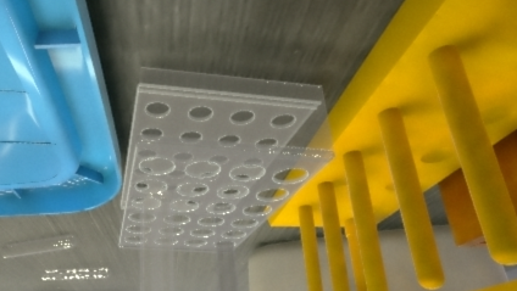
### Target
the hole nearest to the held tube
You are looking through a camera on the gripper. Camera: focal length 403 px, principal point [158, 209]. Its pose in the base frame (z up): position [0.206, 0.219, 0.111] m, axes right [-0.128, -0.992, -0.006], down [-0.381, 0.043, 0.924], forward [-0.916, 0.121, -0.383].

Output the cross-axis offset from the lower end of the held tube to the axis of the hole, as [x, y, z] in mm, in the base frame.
[-6.4, 0.8, 0.0]

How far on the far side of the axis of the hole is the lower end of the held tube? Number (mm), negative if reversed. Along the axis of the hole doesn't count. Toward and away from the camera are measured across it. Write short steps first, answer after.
Leading end at [156, 187], hole at [157, 166]
Gap along the axis ≈ 12.1 mm
Pushed straight in, it lands at [156, 158]
Its miss has a component of 8.1 px towards the camera
Scale that way ≈ 1.25 px/mm
Offset = 8.1 / 1.25 = 6.5 mm
=> -6.5

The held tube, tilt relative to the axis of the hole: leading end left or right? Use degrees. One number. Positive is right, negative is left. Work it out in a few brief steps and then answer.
Leading end at [156, 187]
30 mm back along its center line: [157, 268]
If it were straight, that would be at [155, 266]
The difference has a component of 1.3 px right
At about 2.86 px/mm, that's 1.3 / 2.86 = 0.5 mm
Its tail end leans asin(0.5 / 30) = 1° that way, so its leading end points left
=> -1

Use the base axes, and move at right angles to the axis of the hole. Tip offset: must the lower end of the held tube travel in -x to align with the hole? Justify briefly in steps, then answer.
Move right ≈ 0.1 mm, along [-0.14, -0.99, 0.00]
Move away from the camera ≈ 6.5 mm, along [-0.99, 0.14, 0.00]
x: 0.1 × -0.14 + 6.5 × -0.99 = -6.4 mm
=> yes

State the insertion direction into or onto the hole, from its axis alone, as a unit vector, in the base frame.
[0.00, 0.00, -1.00]

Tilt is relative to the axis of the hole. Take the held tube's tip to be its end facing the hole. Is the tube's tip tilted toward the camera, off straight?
Yes.

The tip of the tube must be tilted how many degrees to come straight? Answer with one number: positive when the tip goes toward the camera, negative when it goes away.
-12°

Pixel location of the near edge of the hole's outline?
[157, 158]

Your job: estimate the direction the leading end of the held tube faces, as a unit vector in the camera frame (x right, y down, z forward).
[-0.01, -0.98, 0.18]

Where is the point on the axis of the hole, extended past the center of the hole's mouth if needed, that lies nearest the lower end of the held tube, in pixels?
[156, 194]

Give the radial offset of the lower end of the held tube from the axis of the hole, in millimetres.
6.5
